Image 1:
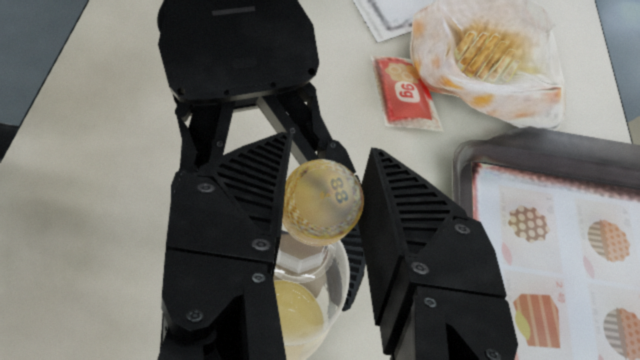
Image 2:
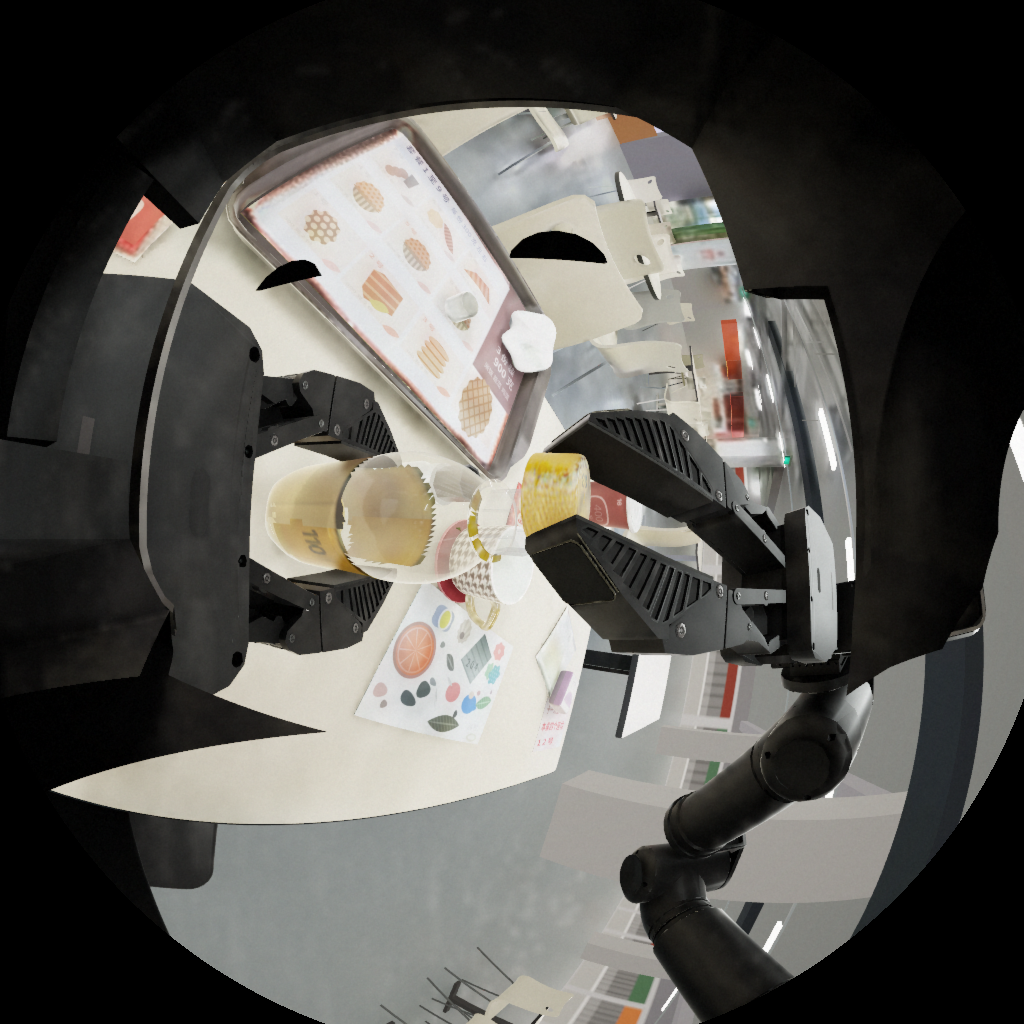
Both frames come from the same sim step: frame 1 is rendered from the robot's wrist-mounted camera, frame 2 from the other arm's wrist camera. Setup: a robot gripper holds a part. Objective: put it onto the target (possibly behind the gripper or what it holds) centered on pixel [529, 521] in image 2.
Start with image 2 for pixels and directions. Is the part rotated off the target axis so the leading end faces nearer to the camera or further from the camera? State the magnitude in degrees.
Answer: nearer, 12.3°
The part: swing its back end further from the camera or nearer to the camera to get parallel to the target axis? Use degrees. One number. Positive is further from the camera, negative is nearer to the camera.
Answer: -12.3
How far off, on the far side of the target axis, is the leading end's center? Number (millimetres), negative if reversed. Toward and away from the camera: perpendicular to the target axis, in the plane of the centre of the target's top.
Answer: -6.1
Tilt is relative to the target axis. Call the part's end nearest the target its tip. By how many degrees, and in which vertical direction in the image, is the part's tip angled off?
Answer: 1.6° up
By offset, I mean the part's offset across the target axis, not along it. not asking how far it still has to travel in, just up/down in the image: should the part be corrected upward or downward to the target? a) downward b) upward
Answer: a
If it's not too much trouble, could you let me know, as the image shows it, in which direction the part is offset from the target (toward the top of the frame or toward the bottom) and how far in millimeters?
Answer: Toward the top of the frame, 8.2 mm
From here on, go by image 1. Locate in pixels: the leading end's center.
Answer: (317, 207)
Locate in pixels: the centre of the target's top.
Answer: (301, 232)
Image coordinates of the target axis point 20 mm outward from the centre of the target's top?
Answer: (305, 211)
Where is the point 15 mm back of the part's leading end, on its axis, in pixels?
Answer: (323, 198)
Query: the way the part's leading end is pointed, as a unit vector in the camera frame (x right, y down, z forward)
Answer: [-0.15, 0.28, 0.95]
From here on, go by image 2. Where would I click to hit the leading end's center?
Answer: (535, 498)
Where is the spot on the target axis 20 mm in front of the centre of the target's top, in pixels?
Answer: (581, 523)
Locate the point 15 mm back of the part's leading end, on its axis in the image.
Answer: (579, 500)
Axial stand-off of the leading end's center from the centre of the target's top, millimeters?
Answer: 5.5 mm
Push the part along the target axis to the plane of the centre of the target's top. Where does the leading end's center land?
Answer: (521, 498)
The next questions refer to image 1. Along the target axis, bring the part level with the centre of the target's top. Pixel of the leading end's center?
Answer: (316, 213)
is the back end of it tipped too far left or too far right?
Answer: right
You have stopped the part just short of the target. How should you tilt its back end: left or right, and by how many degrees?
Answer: Left, 4.9°
